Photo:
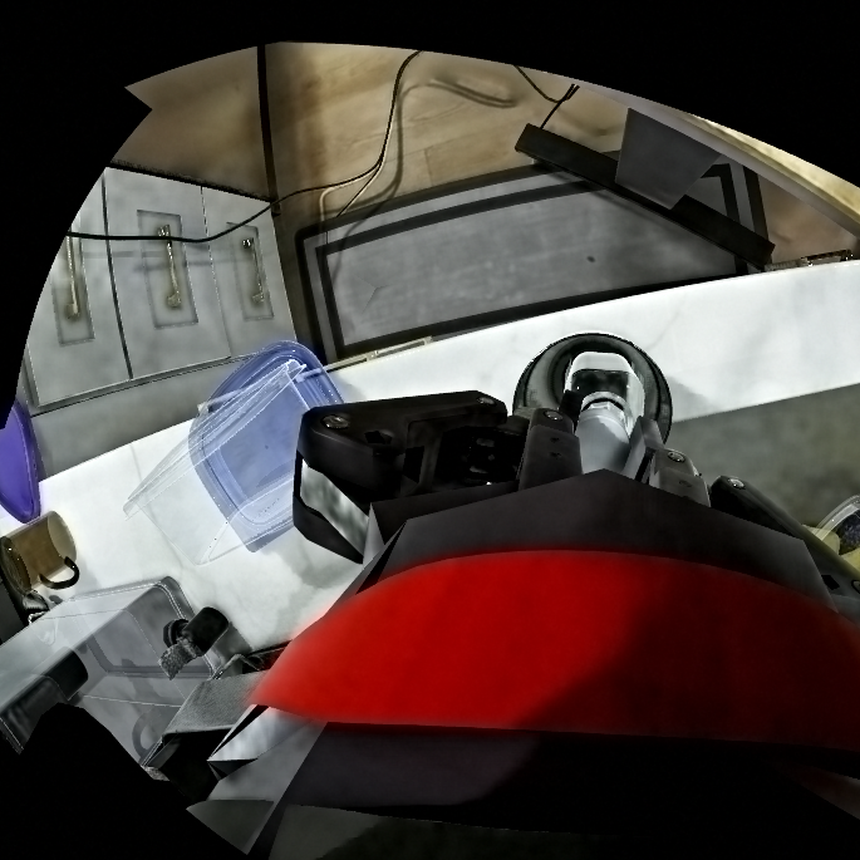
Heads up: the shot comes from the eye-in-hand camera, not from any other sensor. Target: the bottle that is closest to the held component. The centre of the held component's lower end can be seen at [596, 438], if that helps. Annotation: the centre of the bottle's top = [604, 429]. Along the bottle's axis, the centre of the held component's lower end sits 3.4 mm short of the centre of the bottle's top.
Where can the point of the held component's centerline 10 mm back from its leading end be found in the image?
[596, 444]
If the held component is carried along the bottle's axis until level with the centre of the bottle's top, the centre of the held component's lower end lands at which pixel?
[596, 435]
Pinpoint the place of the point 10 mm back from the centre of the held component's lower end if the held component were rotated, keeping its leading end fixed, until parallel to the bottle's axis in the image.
[596, 445]
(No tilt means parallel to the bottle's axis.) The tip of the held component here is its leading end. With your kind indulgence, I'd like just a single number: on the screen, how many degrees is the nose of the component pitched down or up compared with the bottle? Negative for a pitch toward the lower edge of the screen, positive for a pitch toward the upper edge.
-2°
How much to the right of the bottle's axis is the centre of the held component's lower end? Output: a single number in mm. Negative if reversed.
-3.0
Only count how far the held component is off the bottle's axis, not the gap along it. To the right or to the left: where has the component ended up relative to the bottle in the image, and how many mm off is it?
To the left, 3.0 mm
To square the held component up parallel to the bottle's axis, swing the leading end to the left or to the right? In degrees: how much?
0 degrees
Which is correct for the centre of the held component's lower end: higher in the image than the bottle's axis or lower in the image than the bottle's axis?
lower
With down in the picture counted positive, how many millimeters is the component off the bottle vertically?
2.5 mm
